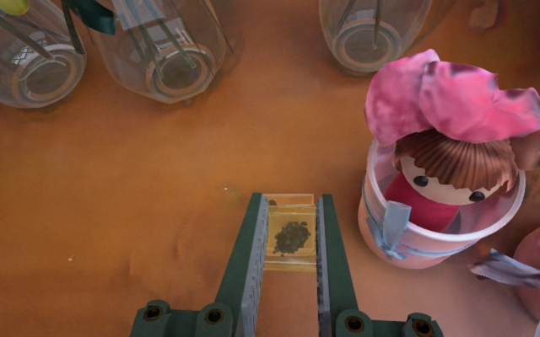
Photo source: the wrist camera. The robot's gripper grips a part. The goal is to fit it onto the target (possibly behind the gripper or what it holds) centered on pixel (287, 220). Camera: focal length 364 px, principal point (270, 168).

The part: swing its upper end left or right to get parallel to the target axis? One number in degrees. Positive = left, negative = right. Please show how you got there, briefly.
Lower end at (292, 241)
10 mm back along its center line: (291, 236)
If it were straight, that would be at (290, 237)
The difference has a component of 1.1 px right
At about 1.95 px/mm, that's 1.1 / 1.95 = 0.6 mm
Its upper end leans asin(0.6 / 10) = 3° that way, so its lower end points left
Answer: 3
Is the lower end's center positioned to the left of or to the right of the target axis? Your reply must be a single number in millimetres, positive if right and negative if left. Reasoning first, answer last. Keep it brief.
Lower end at (292, 241), target at (287, 220)
Gap along the axis ≈ 2.0 mm
Pushed straight on, it lands at (292, 242)
Its miss has a component of 4.9 px right
Scale that way ≈ 1.82 px/mm
Offset = 4.9 / 1.82 = 2.7 mm
Answer: 2.7
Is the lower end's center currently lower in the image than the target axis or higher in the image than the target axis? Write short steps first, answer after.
Lower end at (292, 241), target at (287, 220)
Gap along the axis ≈ 2.0 mm
Pushed straight on, it lands at (292, 242)
Its miss has a component of 21.5 px toward the bottom of the picture
Scale that way ≈ 1.79 px/mm
Offset = 21.5 / 1.79 = 12.0 mm
Answer: lower
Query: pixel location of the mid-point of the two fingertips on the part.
(291, 215)
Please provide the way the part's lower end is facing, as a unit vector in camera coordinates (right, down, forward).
[0.08, 0.42, 0.90]
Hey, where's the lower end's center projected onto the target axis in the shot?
(286, 219)
